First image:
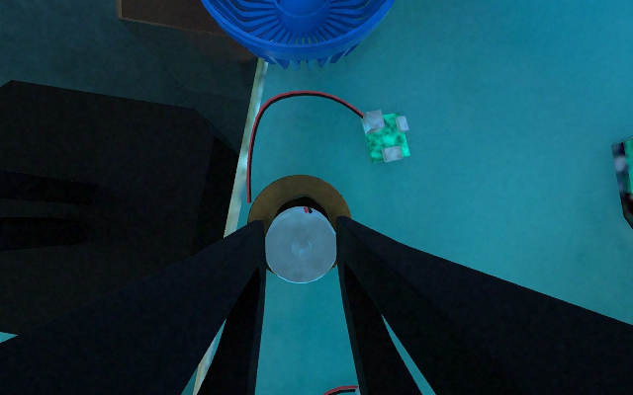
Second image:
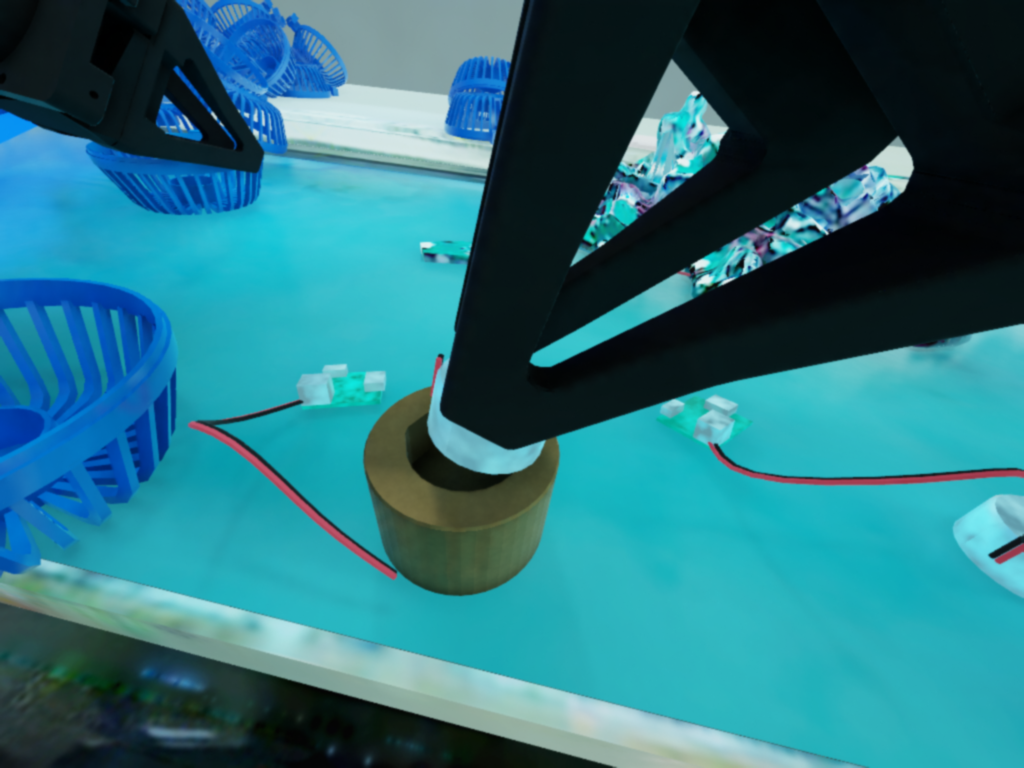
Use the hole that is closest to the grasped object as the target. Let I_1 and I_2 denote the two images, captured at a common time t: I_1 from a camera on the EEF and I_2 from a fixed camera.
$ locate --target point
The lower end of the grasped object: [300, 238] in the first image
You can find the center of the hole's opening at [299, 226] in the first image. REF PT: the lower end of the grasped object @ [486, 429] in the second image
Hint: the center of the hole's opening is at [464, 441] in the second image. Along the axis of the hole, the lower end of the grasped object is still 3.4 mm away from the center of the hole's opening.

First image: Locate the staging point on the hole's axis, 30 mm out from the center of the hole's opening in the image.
[291, 229]
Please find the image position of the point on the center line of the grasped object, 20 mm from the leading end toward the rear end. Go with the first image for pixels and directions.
[302, 256]
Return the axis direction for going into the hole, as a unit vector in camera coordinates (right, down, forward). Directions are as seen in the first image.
[0.00, 0.09, 1.00]
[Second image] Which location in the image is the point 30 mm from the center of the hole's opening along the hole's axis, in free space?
[465, 314]
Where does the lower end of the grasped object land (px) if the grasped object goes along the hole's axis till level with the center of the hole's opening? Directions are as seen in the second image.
[485, 440]
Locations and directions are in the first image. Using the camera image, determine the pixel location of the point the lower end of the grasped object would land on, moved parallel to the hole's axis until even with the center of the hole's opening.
[301, 238]
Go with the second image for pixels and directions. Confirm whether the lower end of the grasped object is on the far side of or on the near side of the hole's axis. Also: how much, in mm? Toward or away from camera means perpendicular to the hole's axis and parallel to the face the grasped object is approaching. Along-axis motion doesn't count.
far side, 0.4 mm
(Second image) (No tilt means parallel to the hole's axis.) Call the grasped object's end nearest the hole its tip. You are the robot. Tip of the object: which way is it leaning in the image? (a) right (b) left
b
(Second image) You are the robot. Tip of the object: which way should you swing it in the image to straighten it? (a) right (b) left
a
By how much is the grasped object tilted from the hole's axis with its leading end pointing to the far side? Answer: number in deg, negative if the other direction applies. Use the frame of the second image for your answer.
-4
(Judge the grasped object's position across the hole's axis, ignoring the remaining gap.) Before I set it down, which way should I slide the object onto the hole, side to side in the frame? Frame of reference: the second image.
Left
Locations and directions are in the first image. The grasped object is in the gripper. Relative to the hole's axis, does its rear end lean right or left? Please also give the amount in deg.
right, 5°
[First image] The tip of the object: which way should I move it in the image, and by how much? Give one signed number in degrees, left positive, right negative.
-5°
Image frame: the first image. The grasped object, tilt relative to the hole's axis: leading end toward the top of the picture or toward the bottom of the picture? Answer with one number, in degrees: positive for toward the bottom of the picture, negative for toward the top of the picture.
-10
